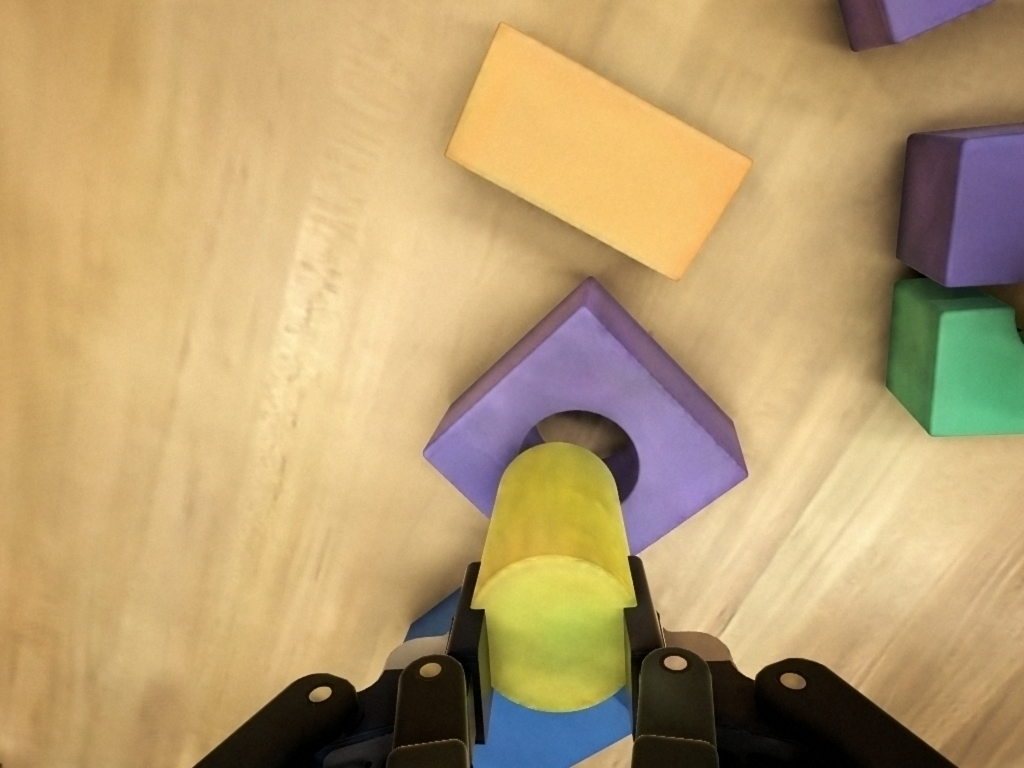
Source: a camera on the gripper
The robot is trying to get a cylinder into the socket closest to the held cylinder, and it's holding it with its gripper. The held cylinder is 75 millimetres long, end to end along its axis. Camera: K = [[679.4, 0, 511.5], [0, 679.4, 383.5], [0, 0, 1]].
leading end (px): [557, 498]
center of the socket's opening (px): [577, 465]
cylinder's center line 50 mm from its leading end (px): [555, 579]
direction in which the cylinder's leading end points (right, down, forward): [0.07, -0.24, 0.97]
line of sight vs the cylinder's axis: 23°
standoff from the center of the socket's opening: 7 mm
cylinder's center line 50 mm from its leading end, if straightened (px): [535, 602]
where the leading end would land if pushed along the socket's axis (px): [559, 486]
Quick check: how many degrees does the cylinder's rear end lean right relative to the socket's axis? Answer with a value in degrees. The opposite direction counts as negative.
+4
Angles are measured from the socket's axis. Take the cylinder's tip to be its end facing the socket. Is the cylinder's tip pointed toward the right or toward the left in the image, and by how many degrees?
Toward the left, 4°
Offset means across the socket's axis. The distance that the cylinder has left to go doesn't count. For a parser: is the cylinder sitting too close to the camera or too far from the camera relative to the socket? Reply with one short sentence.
It is too far from the camera.
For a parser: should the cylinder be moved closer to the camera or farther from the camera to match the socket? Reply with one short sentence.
It should be moved closer to the camera.
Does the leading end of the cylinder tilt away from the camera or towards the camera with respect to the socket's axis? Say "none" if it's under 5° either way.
away
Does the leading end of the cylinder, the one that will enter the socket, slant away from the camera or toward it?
away
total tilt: 10°
